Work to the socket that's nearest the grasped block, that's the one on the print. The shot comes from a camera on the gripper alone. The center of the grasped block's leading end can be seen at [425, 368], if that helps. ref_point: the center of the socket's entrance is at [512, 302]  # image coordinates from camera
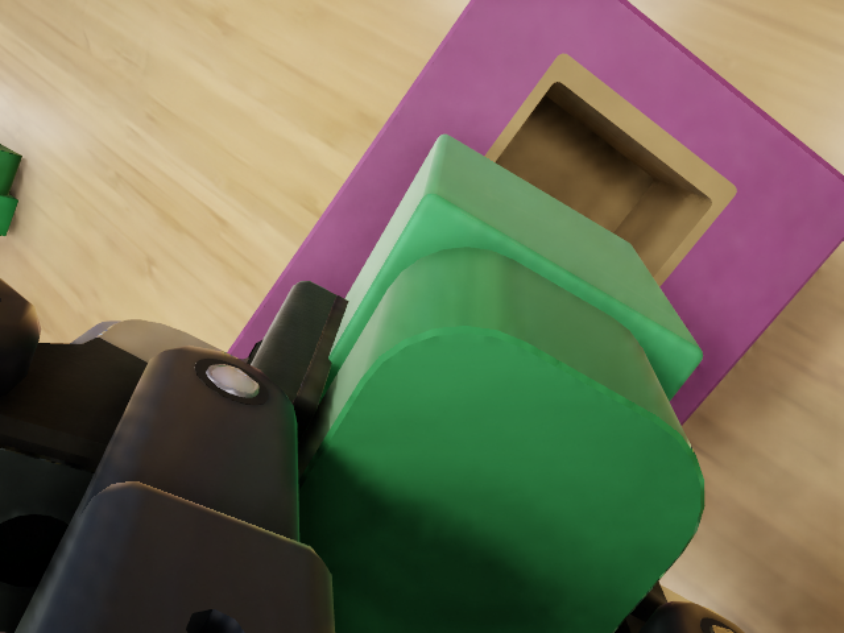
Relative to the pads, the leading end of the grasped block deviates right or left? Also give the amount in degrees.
0°
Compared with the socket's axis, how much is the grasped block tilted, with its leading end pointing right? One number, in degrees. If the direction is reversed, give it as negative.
4
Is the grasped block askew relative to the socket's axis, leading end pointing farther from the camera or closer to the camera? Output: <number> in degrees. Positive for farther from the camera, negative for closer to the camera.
-5
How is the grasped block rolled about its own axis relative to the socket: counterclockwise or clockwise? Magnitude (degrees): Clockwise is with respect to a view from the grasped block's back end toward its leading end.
counterclockwise, 6°
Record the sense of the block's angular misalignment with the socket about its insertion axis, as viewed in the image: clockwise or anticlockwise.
anticlockwise
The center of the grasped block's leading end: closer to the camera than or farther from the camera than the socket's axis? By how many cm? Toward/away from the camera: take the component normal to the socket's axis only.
farther, 0.4 cm
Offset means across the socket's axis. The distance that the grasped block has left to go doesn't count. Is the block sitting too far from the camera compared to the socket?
Yes
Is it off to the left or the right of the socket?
left
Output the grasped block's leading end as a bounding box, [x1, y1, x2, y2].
[242, 130, 635, 562]
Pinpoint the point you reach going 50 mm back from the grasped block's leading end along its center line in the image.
[395, 595]
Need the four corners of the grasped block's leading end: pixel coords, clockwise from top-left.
[441, 130], [635, 246], [411, 562], [242, 475]
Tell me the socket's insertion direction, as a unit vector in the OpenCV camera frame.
[0.01, -0.26, 0.96]
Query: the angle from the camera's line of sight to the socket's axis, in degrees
15°
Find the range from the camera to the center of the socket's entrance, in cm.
13.4 cm
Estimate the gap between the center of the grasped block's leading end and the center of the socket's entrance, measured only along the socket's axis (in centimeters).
1.5 cm
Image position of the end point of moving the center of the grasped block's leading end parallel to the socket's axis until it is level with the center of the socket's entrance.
[425, 340]
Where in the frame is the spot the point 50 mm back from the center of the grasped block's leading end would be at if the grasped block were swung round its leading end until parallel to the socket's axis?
[424, 550]
